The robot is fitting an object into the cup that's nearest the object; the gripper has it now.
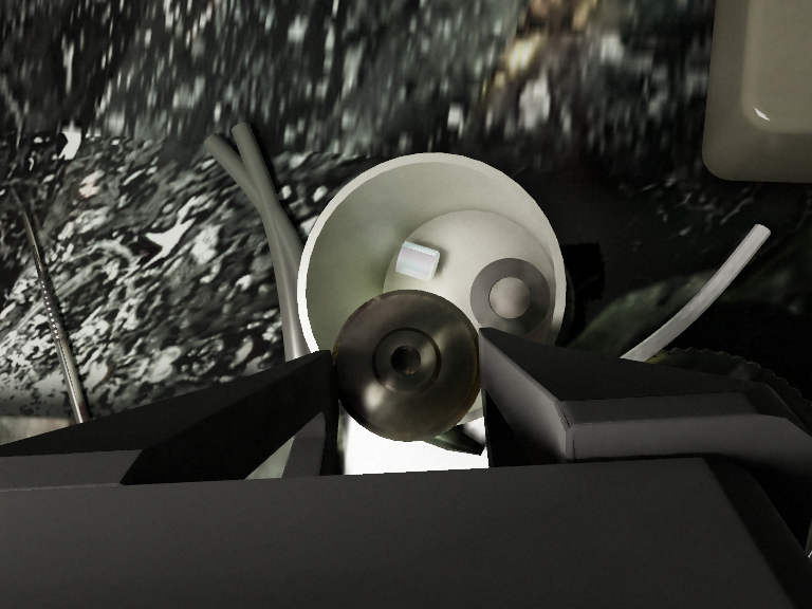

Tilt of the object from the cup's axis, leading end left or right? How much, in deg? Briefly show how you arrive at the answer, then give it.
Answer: Leading end at (408, 366)
10 mm back along its center line: (404, 357)
If it were straight, that would be at (395, 369)
The difference has a component of 8.6 px right
At about 5.0 px/mm, that's 8.6 / 5.0 = 1.7 mm
Its rear end leans asin(1.7 / 10) = 10° that way, so its leading end points left
Answer: 10 degrees left
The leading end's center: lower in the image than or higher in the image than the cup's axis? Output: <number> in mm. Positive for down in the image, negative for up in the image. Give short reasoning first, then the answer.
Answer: Leading end at (408, 366), cup at (424, 289)
Gap along the axis ≈ 7.3 mm
Pushed straight in, it lands at (417, 364)
Its miss has a component of 74.2 px down in the image
Scale that way ≈ 4.6 px/mm
Offset = 74.2 / 4.6 = 16.1 mm
Answer: 16.1
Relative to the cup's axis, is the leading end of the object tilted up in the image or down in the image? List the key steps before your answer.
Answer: Leading end at (408, 366)
10 mm back along its center line: (404, 357)
If it were straight, that would be at (395, 369)
The difference has a component of 12.3 px up in the image
At about 5.19 px/mm, that's 12.3 / 5.19 = 2.4 mm
Its rear end leans asin(2.4 / 10) = 14° that way, so its leading end points down in the image
Answer: down
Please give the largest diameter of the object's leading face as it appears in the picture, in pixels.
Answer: 150
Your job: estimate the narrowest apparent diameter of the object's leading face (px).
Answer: 146
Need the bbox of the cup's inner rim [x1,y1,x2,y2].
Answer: [305, 161, 555, 418]
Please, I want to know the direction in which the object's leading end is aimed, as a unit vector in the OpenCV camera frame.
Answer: [0.08, 0.26, 0.96]
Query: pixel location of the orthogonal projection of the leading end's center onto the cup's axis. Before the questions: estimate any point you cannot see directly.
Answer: (416, 288)
